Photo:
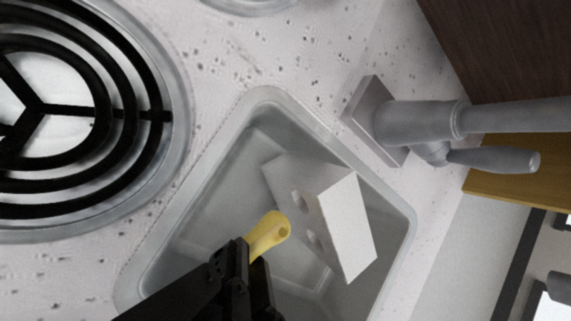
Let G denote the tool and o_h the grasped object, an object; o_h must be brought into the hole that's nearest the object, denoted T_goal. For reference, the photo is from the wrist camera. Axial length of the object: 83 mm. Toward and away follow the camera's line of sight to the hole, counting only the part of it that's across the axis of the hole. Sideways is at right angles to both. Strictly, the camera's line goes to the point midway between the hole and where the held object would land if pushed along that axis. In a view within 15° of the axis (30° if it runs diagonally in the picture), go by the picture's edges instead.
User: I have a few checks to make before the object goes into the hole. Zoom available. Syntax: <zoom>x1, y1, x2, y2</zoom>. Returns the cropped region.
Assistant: <zoom>210, 140, 330, 260</zoom>
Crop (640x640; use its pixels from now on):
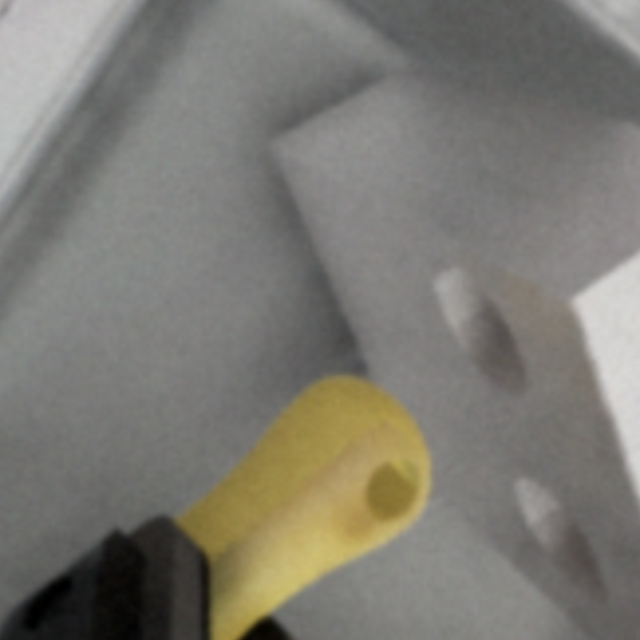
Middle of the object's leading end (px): (407, 413)
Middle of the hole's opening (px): (478, 328)
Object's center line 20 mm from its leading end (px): (291, 509)
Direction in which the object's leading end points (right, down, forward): [0.77, -0.56, 0.30]
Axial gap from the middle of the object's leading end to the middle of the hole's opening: 20 mm
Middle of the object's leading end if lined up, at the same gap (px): (374, 397)
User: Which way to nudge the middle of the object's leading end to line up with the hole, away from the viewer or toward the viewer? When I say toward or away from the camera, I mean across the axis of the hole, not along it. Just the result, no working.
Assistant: Away
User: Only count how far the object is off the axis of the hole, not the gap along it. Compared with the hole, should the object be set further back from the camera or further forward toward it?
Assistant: Further back
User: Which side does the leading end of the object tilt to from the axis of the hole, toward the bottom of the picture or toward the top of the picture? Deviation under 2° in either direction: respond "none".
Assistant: Up
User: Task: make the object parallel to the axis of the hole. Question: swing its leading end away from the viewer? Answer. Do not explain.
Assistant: Yes
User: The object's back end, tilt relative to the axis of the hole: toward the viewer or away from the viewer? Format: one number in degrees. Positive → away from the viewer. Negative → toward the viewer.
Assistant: 5
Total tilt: 7°
